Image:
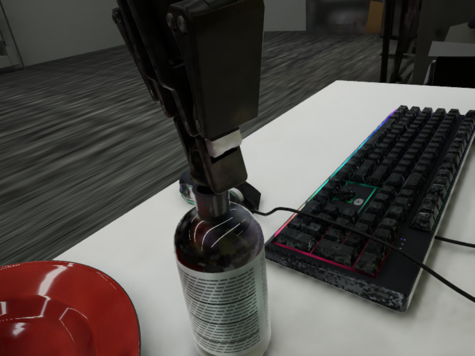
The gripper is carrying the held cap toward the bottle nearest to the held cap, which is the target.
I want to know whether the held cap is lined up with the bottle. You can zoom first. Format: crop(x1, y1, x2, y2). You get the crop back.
crop(170, 140, 270, 240)
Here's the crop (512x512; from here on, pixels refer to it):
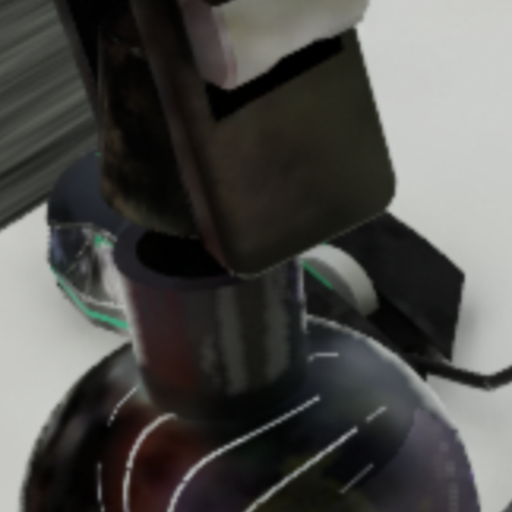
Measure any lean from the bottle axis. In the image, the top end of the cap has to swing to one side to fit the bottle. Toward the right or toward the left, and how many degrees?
Toward the left, 8.3°
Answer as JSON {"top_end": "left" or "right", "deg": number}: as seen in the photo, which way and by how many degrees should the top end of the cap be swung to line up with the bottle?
{"top_end": "left", "deg": 8.3}
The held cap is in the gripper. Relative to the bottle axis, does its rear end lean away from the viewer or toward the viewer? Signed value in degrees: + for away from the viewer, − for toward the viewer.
+3.5
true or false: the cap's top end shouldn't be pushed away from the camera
true
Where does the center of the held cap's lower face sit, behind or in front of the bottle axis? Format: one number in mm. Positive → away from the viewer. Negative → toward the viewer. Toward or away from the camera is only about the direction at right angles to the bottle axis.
+1.8
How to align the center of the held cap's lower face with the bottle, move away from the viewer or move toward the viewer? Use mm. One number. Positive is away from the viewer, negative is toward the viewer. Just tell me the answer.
-1.8
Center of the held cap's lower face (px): (214, 190)
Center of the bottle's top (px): (205, 241)
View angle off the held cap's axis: 66.5°
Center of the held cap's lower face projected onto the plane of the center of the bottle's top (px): (220, 232)
